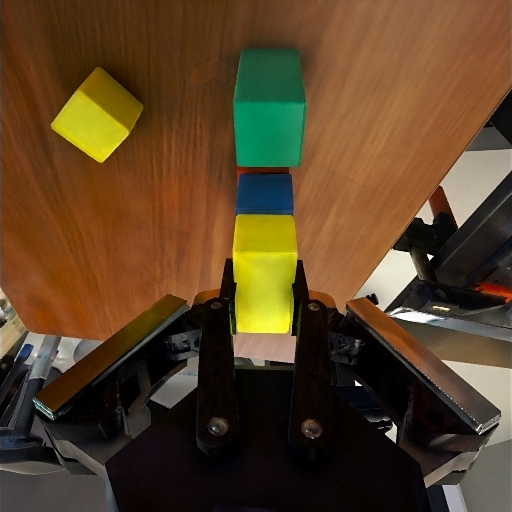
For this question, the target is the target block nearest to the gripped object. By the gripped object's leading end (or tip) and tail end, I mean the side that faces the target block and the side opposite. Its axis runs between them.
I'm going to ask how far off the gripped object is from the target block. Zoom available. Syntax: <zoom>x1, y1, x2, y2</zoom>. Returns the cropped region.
<zoom>180, 170, 340, 330</zoom>
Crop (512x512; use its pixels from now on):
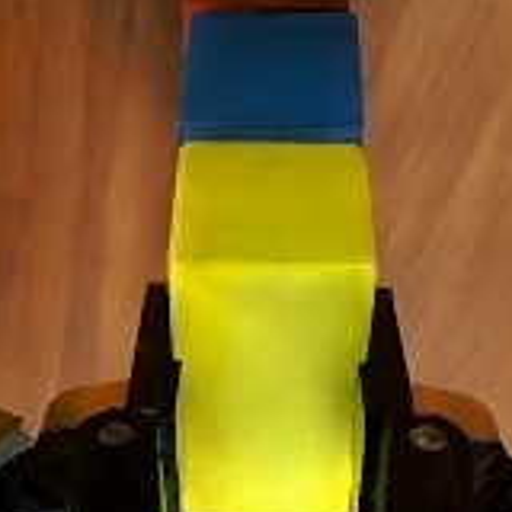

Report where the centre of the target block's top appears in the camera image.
(267, 256)

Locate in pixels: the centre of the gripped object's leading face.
(268, 280)

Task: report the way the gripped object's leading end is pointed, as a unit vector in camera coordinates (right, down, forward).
[0.02, -0.68, 0.73]

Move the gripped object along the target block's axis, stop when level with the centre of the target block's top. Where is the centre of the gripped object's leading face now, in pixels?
(268, 263)

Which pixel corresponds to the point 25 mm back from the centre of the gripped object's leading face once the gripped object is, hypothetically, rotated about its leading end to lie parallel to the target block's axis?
(266, 399)

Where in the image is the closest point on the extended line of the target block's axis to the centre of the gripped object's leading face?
(267, 273)

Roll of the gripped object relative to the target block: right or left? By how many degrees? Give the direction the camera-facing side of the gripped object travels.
right, 0.4°

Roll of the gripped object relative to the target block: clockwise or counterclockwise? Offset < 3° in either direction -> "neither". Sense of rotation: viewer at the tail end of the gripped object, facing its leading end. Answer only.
neither

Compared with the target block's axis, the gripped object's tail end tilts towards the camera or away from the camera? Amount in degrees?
towards, 5.8°

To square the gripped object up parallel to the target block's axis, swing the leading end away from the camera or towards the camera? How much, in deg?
towards, 5.8°

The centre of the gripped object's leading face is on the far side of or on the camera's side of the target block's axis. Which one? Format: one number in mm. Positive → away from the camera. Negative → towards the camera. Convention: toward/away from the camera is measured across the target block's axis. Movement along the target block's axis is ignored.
2

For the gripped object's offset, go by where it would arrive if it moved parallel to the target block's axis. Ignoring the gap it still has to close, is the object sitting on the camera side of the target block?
No
